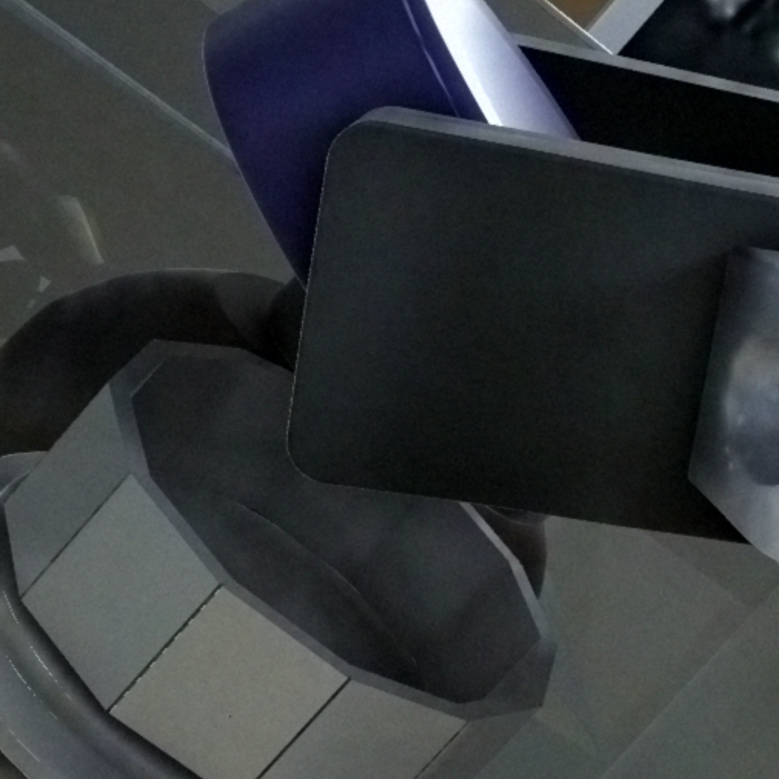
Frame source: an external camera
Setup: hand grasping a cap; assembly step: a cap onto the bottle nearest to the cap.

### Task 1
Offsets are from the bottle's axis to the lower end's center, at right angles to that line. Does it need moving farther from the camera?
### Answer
No.

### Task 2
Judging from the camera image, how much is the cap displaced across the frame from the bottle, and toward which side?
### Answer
9 mm toward the left

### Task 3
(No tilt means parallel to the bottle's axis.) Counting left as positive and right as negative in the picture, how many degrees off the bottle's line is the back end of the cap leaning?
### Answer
-17.8°

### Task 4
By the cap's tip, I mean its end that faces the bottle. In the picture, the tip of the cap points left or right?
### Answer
left

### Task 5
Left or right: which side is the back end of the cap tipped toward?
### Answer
Right

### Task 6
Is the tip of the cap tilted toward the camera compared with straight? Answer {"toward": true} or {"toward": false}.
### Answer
{"toward": true}

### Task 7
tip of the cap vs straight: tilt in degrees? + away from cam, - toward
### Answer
-5.5°

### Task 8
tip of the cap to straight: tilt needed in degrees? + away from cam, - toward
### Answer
+5.5°
